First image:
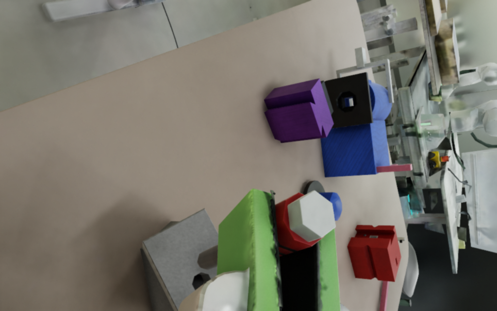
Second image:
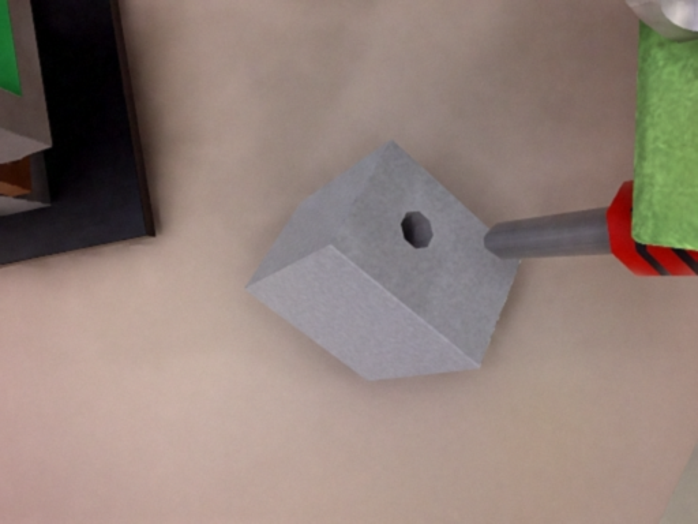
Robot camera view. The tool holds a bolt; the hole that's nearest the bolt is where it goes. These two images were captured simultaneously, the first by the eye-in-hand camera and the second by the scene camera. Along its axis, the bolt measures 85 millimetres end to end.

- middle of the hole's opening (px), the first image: (202, 282)
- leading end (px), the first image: (202, 261)
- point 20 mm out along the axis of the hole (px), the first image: (208, 283)
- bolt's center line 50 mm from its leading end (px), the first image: (256, 239)
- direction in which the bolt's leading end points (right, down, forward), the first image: [-0.48, 0.39, 0.79]
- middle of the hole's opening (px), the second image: (417, 229)
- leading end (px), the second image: (492, 241)
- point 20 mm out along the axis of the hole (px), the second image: (472, 204)
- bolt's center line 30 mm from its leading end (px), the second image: (591, 231)
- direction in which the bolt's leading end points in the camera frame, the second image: [-0.36, 0.02, 0.93]
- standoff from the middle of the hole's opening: 18 mm
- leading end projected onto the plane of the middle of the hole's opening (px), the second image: (440, 259)
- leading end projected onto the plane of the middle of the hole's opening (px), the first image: (197, 263)
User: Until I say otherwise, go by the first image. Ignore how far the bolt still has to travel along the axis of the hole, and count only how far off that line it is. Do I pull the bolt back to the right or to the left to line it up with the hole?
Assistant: right
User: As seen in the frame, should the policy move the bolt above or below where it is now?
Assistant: Below
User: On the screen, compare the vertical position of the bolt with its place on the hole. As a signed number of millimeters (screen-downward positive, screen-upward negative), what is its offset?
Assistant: -9 mm
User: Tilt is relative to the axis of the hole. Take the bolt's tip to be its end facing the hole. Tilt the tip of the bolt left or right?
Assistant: Right
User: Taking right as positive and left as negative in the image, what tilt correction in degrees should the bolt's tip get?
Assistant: 14°
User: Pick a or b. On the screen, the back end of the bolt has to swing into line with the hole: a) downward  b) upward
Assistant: a
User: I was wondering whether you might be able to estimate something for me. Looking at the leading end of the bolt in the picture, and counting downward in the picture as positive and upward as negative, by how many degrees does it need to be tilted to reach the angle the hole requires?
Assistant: -7°
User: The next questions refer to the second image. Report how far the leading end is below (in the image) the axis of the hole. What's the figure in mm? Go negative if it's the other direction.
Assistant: +9
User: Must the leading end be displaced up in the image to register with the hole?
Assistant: yes
